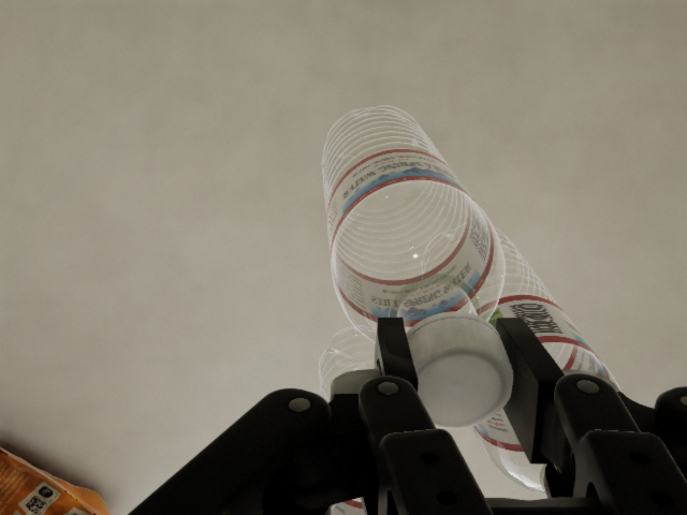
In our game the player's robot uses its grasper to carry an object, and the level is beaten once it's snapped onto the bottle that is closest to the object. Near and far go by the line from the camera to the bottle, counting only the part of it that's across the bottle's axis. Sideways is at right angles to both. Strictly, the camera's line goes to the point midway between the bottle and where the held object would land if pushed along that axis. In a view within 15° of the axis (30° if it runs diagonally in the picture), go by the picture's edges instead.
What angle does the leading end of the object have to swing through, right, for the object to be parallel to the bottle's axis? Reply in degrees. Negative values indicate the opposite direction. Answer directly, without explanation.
-3

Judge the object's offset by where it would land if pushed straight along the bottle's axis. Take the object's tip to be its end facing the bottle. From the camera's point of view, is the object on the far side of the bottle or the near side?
The near side

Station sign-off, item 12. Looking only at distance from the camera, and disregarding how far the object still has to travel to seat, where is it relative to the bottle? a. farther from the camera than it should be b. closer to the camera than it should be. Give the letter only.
b

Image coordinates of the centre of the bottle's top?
[435, 316]

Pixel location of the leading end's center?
[449, 355]

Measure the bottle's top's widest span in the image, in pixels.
93 px

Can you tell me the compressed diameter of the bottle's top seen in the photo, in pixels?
77 px

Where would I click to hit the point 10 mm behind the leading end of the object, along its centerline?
[456, 378]

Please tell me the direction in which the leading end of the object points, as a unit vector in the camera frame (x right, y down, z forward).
[-0.01, -0.44, 0.90]

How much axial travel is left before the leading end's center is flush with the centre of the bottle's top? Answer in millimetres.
29 mm

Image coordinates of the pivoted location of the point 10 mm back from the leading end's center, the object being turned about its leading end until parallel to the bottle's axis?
[458, 378]

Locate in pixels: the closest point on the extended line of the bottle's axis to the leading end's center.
[456, 372]

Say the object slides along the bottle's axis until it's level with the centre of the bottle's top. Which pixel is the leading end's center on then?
[429, 301]
